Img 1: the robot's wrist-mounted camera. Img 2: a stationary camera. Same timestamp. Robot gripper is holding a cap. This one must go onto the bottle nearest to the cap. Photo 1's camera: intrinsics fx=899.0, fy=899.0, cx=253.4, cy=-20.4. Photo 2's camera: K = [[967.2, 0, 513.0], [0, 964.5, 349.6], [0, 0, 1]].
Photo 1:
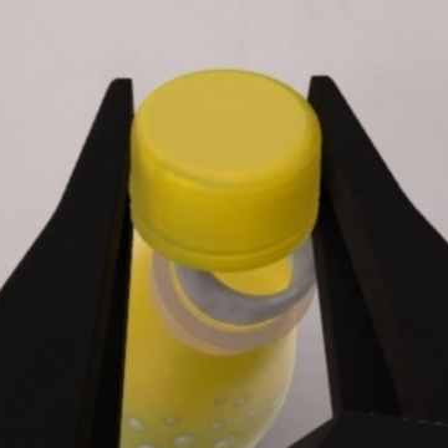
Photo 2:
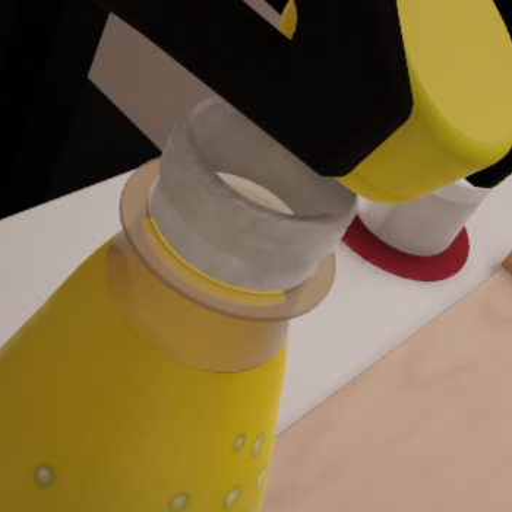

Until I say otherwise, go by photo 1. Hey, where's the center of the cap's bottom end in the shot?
(223, 203)
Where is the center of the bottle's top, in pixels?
(255, 233)
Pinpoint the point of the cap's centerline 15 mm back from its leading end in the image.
(226, 132)
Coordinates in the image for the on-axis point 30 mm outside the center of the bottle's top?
(302, 168)
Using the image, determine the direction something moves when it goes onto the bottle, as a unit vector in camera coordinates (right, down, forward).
[-0.23, 0.55, 0.80]
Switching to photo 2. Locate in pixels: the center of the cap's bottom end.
(360, 96)
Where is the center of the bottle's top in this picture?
(274, 157)
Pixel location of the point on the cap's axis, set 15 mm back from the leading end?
(445, 57)
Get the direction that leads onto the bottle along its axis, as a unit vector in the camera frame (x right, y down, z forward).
[-0.53, 0.59, 0.60]
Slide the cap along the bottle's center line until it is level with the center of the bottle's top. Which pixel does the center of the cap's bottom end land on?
(324, 158)
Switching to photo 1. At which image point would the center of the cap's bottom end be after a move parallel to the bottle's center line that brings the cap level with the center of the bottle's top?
(209, 227)
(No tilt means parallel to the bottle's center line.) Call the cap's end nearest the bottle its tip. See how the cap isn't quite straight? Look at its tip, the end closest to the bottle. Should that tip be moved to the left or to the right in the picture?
Left
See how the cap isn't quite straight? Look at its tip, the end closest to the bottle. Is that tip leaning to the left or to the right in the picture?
Right
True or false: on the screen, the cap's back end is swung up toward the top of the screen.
True
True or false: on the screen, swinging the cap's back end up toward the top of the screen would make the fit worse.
True
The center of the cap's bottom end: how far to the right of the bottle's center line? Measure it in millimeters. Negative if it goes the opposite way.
-8.4
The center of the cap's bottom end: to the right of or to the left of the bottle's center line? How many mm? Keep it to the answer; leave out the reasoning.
left, 8.4 mm
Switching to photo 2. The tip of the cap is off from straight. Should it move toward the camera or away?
toward
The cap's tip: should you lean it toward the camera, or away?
toward
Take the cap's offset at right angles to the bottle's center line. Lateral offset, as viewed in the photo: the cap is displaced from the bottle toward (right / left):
Right
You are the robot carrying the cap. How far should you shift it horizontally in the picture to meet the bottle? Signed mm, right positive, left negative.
-6.0 mm
